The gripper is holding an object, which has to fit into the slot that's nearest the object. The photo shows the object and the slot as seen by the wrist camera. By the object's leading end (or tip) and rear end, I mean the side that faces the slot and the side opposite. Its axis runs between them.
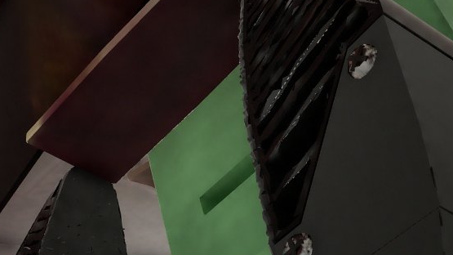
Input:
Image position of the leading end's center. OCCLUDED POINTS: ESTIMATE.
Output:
(196, 105)
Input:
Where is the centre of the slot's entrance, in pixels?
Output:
(286, 132)
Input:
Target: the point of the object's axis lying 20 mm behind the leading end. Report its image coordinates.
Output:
(119, 62)
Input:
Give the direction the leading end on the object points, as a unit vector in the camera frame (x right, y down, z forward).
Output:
[0.79, 0.44, 0.43]
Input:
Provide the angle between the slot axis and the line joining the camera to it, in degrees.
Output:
47 degrees
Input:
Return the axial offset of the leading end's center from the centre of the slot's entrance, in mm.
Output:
28 mm
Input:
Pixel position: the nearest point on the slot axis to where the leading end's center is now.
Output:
(193, 97)
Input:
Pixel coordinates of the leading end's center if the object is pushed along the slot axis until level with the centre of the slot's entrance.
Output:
(289, 140)
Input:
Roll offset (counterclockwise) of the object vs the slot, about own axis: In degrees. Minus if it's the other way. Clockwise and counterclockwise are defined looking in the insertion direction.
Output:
-1
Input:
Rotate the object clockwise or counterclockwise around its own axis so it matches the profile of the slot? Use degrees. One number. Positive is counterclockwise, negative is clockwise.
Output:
1
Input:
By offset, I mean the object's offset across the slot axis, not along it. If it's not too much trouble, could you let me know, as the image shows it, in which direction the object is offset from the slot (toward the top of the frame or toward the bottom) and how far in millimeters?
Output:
Toward the bottom of the frame, 1 mm
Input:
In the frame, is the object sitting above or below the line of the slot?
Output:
Below
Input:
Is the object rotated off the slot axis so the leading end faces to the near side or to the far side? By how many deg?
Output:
near side, 8 degrees
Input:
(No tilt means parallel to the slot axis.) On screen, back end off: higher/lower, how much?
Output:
Higher, 7°
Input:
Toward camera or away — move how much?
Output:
2 mm away from the camera.
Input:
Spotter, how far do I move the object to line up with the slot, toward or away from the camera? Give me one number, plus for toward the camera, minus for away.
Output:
-2 mm
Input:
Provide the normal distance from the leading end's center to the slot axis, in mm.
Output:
2 mm
